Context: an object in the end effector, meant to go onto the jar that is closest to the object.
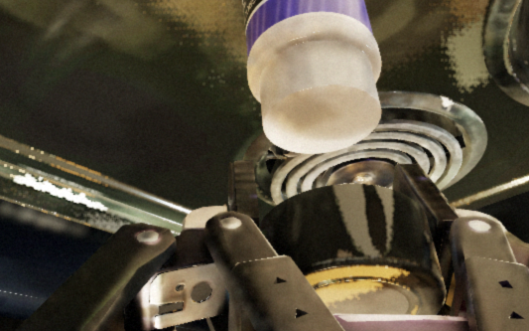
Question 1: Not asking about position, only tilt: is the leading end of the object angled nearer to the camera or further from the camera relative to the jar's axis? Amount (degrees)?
Further, 11 deg

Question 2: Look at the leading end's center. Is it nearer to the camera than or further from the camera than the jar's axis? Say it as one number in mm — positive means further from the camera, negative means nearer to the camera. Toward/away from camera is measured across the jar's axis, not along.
-12.6

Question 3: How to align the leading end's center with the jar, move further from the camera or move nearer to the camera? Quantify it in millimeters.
Further, 12.6 mm

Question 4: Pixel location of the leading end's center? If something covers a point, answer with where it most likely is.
(340, 235)

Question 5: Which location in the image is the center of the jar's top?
(321, 123)

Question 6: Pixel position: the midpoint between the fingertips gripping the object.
(319, 189)

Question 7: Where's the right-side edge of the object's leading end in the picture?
(428, 224)

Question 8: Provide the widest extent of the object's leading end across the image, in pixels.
172 px

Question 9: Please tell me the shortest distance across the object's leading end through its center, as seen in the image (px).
93 px

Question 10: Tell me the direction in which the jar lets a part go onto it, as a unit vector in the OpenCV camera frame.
[-0.07, -0.86, 0.51]

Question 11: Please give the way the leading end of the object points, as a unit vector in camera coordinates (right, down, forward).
[-0.01, -0.76, 0.65]

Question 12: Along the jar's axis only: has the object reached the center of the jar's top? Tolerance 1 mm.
No

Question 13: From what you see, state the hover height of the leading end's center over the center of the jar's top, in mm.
44.1 mm

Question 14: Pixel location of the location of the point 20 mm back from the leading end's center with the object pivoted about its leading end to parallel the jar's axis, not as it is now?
(353, 312)

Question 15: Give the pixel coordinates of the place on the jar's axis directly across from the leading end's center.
(343, 252)

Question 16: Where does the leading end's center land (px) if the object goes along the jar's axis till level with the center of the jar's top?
(318, 100)

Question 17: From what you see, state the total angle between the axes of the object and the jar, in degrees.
11 deg
